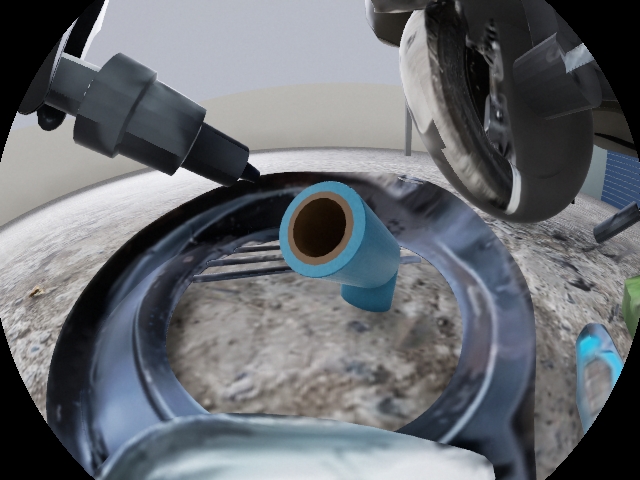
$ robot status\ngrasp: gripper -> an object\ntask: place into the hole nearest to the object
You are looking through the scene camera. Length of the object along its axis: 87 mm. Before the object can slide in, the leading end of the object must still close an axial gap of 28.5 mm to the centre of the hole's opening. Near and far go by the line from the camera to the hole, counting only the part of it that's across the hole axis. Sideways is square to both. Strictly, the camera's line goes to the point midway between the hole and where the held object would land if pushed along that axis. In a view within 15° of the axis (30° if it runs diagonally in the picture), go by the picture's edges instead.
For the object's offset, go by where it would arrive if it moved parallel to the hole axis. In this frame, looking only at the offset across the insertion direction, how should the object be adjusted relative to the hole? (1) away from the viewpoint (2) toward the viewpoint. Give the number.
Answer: 2
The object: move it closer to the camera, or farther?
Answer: Closer
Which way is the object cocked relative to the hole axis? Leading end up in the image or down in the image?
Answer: up
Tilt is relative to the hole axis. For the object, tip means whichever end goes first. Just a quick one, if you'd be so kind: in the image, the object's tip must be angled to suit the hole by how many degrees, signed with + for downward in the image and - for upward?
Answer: +3°
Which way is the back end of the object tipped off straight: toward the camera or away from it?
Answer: The back end is tipped away from the camera.
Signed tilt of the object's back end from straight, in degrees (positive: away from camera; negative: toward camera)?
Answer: +3°
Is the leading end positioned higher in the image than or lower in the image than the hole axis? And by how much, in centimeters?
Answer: higher, 0.35 cm
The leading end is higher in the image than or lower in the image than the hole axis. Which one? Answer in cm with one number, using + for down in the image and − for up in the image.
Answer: -0.35
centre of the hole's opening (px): x=317, y=226
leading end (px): x=255, y=176
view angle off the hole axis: 36 degrees
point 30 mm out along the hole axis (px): x=259, y=193
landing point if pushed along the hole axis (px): x=308, y=209
